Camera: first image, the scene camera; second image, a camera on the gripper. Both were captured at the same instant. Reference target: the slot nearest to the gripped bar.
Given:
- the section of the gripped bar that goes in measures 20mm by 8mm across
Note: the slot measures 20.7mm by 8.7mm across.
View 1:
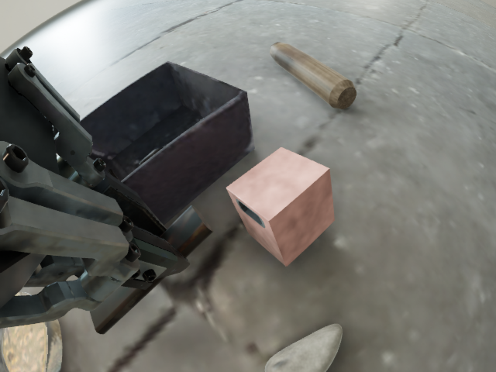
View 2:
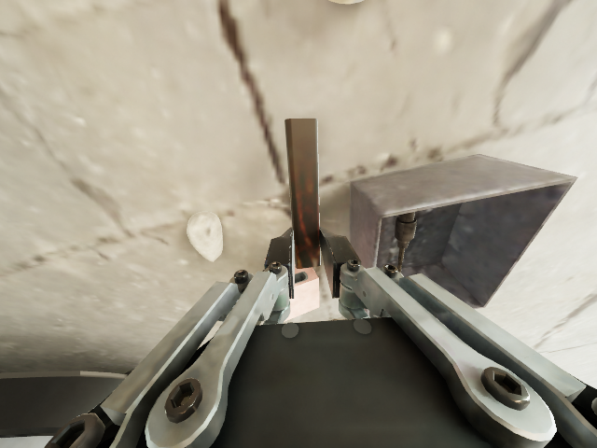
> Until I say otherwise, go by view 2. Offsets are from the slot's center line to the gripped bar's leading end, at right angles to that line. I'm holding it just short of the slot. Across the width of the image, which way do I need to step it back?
To the left.
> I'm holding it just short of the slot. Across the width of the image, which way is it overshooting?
To the right.
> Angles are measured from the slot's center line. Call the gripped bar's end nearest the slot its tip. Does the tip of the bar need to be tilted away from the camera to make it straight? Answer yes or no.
yes
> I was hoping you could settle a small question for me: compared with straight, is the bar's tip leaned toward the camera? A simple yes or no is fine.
Yes
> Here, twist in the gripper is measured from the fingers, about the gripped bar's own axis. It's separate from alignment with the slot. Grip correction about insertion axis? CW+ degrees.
+8.4°
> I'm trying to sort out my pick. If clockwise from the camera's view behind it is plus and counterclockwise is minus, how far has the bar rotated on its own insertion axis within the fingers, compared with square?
-8.4°
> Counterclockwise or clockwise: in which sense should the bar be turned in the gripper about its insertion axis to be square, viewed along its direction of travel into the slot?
Clockwise
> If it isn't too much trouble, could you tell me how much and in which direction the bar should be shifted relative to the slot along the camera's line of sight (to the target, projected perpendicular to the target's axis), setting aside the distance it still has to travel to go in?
6 mm away from the camera
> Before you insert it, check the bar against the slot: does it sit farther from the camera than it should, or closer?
Closer
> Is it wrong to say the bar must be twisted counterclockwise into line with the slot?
No
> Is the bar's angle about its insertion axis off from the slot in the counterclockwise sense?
No.
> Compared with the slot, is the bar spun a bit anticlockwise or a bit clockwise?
clockwise
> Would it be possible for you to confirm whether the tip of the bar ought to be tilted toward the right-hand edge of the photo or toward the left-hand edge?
It ought to be tilted toward the right-hand edge.
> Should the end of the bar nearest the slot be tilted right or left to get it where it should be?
right
